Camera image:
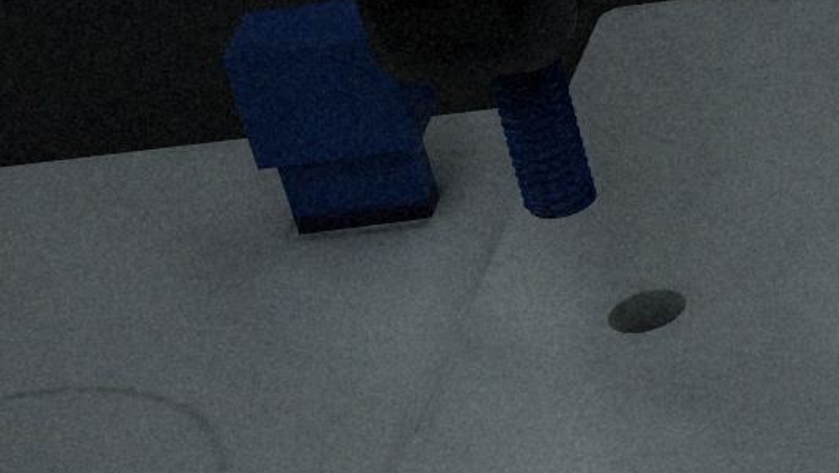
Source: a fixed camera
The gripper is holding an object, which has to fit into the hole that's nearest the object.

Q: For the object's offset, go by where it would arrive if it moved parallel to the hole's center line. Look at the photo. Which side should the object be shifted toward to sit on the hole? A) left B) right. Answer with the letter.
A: B
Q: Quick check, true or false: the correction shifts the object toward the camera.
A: False
